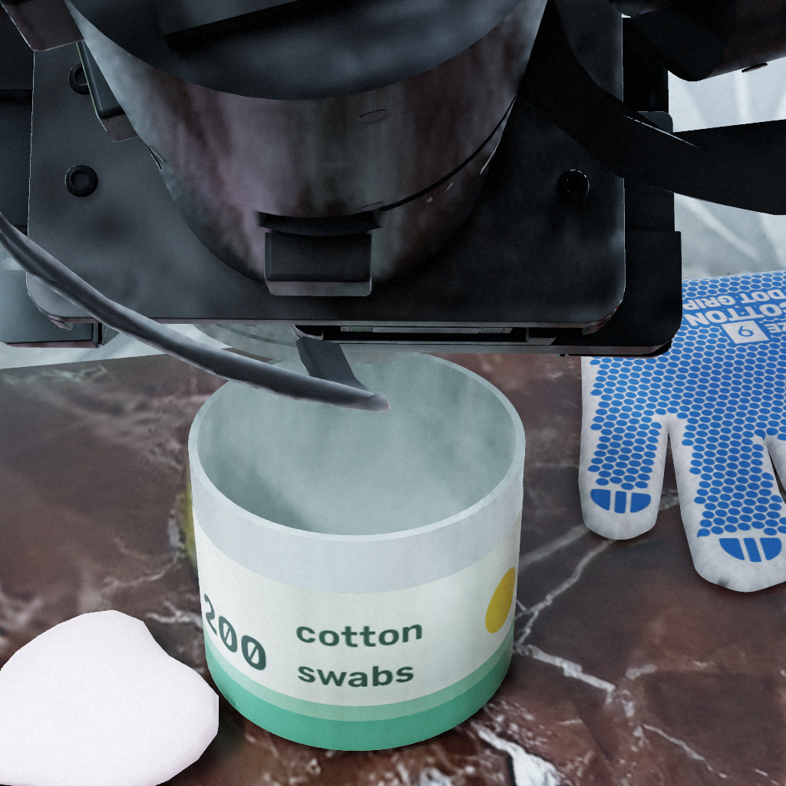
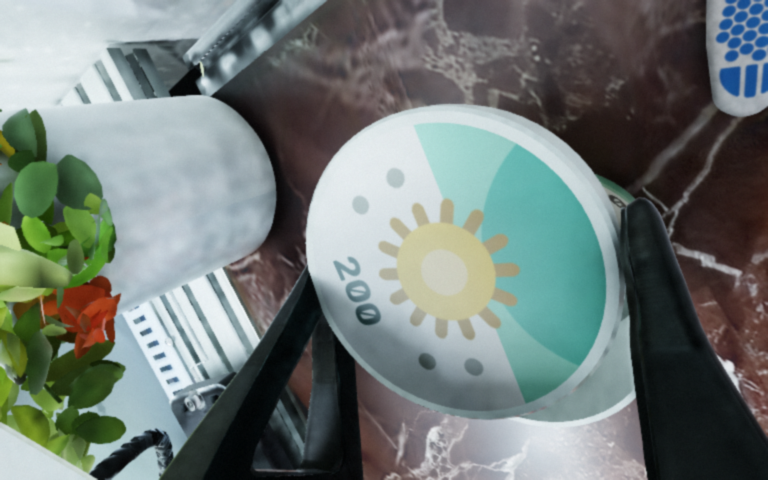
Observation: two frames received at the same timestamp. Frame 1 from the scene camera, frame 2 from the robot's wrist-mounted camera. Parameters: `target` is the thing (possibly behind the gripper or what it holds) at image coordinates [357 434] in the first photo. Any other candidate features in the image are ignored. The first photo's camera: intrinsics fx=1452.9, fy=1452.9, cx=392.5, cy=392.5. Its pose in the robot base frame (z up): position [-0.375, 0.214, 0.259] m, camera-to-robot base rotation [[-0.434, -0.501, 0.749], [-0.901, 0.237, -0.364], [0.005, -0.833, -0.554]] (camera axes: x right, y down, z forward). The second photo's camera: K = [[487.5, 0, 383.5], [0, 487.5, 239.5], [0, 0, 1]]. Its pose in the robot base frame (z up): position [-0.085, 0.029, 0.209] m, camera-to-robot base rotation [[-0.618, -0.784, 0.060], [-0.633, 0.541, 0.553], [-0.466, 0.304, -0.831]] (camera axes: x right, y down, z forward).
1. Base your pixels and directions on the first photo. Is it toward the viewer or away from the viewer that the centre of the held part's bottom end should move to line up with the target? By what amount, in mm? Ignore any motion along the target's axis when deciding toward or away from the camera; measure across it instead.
32.1 mm toward
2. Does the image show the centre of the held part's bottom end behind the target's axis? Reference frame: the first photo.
yes
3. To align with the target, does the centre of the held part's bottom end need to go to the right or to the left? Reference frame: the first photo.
right
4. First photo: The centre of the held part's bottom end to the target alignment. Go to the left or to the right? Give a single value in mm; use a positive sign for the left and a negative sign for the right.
-3.8
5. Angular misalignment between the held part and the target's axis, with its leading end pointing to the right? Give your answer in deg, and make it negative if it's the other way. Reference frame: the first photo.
-0.8
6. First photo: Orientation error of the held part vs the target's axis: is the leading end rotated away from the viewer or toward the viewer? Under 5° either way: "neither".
neither
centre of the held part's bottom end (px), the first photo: (338, 274)
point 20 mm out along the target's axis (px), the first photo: (356, 361)
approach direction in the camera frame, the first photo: [0.00, 0.83, 0.55]
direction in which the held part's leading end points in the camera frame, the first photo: [-0.02, 0.83, 0.56]
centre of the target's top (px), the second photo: (524, 322)
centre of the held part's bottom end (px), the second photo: (459, 257)
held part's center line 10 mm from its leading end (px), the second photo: (447, 270)
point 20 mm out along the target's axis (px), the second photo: (508, 353)
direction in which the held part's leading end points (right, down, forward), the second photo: [0.45, -0.30, 0.84]
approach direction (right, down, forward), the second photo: [0.47, -0.30, 0.83]
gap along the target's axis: 24.4 mm
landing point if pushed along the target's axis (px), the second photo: (485, 231)
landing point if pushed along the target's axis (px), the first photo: (340, 360)
